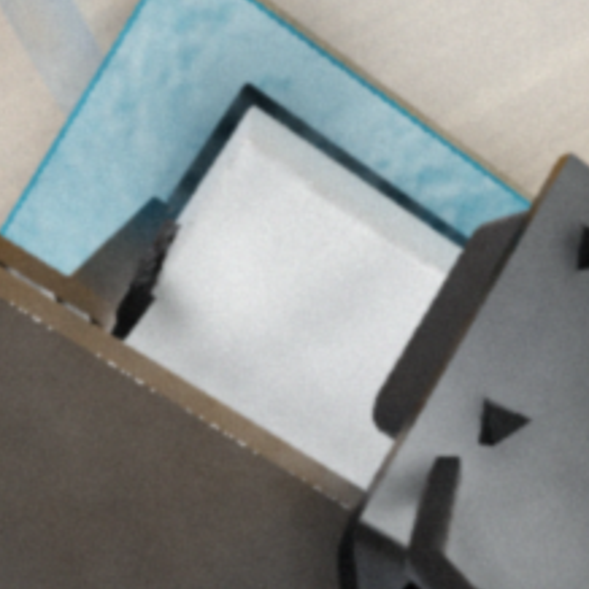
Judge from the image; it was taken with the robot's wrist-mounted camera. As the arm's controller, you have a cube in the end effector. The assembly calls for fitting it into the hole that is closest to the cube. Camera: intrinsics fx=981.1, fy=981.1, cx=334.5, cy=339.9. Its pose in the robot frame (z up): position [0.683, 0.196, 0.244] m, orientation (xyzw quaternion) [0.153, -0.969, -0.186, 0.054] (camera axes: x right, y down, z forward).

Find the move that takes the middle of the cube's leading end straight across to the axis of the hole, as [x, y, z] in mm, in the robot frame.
[1.3, 0.2, 0.0]
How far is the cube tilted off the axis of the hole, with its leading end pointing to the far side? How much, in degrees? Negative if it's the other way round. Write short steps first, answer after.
Leading end at x=295, y=314
50 mm back along its center line: x=302, y=396
If it were straight, that would be at x=298, y=416
The difference has a component of 20.1 px to the near side
At about 5.23 px/mm, that's 20.1 / 5.23 = 3.8 mm
Its tail end leans asin(3.8 / 50) = 4° that way, so its leading end points to the far side
Answer: 4
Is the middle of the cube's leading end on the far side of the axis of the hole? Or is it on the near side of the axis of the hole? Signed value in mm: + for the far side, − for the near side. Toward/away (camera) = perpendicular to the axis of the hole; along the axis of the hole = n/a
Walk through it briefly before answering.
Leading end at x=295, y=314, hole at x=289, y=300
Gap along the axis ≈ 8.8 mm
Pushed straight in, it lands at x=294, y=301
Its miss has a component of 0.9 px to the far side
Scale that way ≈ 4.12 px/mm
Offset = 0.9 / 4.12 = 0.2 mm
Answer: 0.2
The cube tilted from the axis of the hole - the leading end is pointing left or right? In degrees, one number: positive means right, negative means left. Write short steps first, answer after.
Leading end at x=295, y=314
50 mm back along its center line: x=302, y=396
If it were straight, that would be at x=298, y=416
The difference has a component of 5.3 px right
At about 5.8 px/mm, that's 5.3 / 5.8 = 0.9 mm
Its tail end leans asin(0.9 / 50) = 1° that way, so its leading end points left
Answer: -1
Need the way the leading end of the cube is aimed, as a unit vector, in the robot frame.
[-0.01, 0.08, -1.00]
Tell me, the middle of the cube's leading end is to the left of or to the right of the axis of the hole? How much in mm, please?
Right, 1.3 mm
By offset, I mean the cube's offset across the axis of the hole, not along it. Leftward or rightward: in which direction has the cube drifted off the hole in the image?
Rightward
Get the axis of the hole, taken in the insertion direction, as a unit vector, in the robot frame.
[0.00, 0.00, -1.00]
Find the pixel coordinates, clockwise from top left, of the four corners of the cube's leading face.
x=252, y=103, x=500, y=275, x=332, y=499, x=89, y=354
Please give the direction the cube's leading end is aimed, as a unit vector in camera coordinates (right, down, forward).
[-0.07, -0.30, 0.95]
